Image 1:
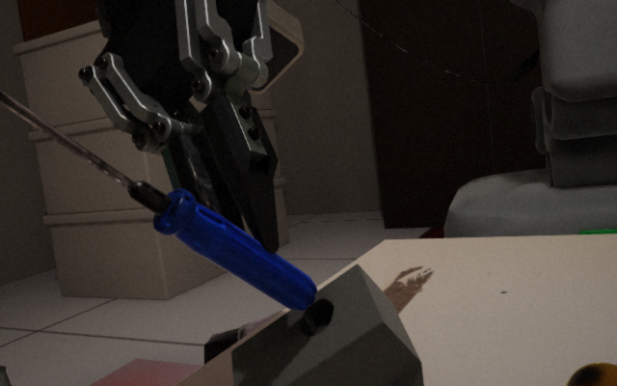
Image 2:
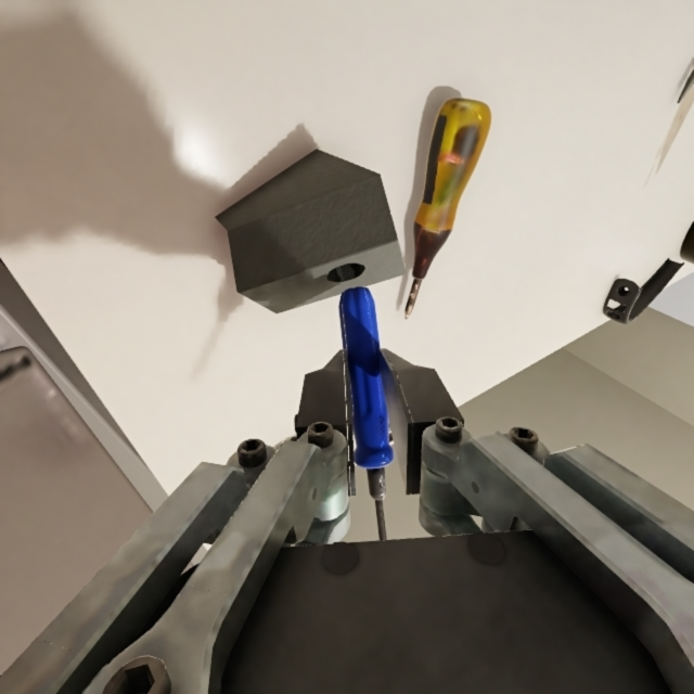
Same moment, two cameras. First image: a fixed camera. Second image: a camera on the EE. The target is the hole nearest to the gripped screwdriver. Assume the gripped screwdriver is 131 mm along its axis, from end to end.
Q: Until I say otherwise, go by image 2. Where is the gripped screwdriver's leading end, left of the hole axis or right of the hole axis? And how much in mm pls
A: 2 mm right

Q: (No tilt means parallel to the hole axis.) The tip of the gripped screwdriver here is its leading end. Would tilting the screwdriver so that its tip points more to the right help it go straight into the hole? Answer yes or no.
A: no

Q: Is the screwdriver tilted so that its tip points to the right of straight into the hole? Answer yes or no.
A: yes

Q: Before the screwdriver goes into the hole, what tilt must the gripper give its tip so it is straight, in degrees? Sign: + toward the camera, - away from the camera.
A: -6°

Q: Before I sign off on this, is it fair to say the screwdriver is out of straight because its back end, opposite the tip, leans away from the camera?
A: Yes

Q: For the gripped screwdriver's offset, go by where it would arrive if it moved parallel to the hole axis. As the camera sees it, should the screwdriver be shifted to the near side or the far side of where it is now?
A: the far side

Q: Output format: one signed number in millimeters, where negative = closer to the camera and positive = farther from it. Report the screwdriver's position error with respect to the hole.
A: -2
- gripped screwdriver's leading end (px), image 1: (308, 297)
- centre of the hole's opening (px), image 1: (316, 317)
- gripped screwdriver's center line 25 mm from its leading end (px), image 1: (261, 267)
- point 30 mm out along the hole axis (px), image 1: (268, 270)
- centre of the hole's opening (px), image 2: (345, 273)
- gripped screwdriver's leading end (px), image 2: (355, 289)
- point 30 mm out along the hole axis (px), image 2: (362, 344)
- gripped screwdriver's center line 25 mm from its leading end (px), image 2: (362, 352)
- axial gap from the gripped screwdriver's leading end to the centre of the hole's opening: 8 mm
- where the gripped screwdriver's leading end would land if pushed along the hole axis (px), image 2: (350, 269)
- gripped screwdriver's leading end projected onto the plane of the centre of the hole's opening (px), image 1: (320, 310)

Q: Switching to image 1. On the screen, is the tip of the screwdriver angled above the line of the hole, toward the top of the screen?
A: Yes

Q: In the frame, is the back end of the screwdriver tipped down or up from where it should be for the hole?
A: down

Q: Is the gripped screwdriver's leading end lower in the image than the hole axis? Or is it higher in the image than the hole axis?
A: higher

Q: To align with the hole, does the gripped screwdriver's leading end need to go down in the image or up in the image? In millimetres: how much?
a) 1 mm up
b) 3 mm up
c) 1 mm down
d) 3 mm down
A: d
